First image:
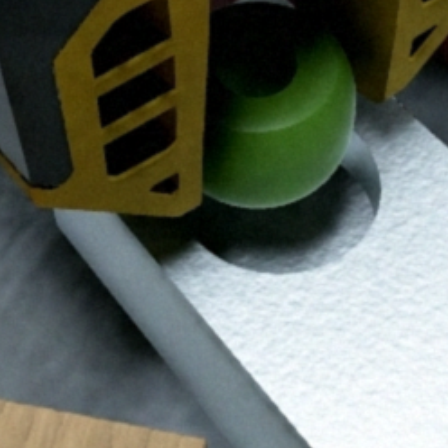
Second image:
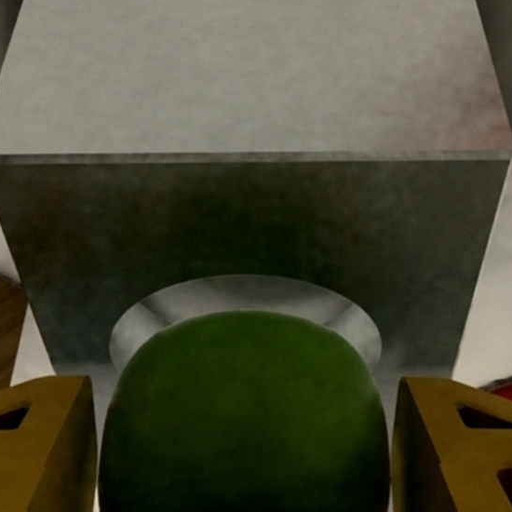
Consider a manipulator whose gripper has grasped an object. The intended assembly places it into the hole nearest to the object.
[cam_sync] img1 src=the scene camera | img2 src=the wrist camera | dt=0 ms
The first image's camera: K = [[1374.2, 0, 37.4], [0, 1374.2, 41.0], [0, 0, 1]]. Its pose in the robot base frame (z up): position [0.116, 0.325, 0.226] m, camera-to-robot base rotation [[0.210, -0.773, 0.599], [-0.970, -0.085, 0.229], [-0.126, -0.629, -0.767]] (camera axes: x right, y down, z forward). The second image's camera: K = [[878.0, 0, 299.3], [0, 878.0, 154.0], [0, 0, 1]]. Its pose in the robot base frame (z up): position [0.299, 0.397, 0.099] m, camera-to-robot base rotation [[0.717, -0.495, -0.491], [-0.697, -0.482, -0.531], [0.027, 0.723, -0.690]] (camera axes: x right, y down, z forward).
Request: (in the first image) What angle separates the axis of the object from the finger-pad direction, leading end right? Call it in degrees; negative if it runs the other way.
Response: 0
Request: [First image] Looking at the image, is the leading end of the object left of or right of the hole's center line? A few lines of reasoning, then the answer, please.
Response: Leading end at (255, 141), hole at (275, 183)
Gap along the axis ≈ 4.8 mm
Pushed straight in, it lands at (255, 159)
Its miss has a component of 20.2 px left
Scale that way ≈ 6.56 px/mm
Offset = 20.2 / 6.56 = 3.1 mm
Answer: left
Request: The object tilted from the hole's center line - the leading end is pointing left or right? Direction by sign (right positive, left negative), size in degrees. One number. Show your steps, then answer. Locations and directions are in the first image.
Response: Leading end at (255, 141)
10 mm back along its center line: (255, 103)
If it were straight, that would be at (255, 102)
The difference has a component of 0.6 px right
At about 6.87 px/mm, that's 0.6 / 6.87 = 0.1 mm
Its rear end leans asin(0.1 / 10) = 1° that way, so its leading end points left
Answer: -1
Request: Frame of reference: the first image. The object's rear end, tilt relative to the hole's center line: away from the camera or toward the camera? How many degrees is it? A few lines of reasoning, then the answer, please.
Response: If it were straight, the object would be seen about 35° from end-on
It's seen about 34° from end-on
Its rear end leans 35 - 34 = 1° toward the camera, so its leading end points away from the camera
Answer: toward, 1°
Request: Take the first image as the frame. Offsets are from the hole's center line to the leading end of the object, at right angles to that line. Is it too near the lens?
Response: No
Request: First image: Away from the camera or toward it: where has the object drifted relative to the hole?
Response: Away from it
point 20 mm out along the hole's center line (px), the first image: (276, 106)
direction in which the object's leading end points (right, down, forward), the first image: [0.12, 0.61, 0.78]
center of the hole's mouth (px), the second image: (246, 354)
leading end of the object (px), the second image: (248, 367)
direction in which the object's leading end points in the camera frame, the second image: [-0.02, -0.74, 0.67]
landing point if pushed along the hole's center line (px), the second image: (248, 328)
